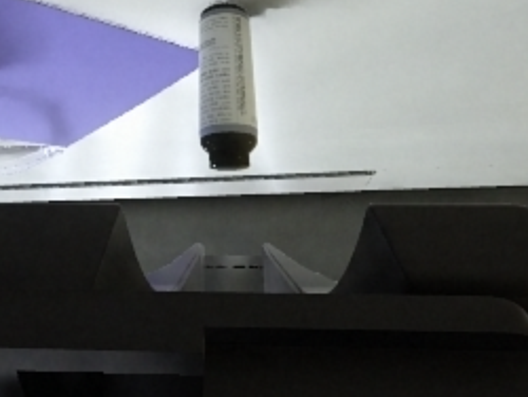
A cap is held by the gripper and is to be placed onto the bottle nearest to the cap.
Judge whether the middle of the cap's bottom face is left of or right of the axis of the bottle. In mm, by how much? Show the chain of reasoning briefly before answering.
Leading end at (233, 255), bottle at (229, 166)
Gap along the axis ≈ 30.6 mm
Pushed straight on, it lands at (229, 166)
Its miss has a component of 0.0 px left
Scale that way ≈ 2.56 px/mm
Offset = 0.0 / 2.56 = 0.0 mm
Final answer: 0.0 mm
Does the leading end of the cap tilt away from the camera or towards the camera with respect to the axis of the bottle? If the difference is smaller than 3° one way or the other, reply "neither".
neither
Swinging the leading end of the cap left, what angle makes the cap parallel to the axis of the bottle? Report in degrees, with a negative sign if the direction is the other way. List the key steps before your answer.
Leading end at (233, 255)
10 mm back along its center line: (233, 289)
If it were straight, that would be at (234, 289)
The difference has a component of 0.3 px left
At about 2.94 px/mm, that's 0.3 / 2.94 = 0.1 mm
Its rear end leans asin(0.1 / 10) = 1° that way, so its leading end points right
Final answer: 1
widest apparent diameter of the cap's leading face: 60 px
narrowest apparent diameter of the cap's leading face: 1 px
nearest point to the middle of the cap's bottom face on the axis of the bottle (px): (233, 256)
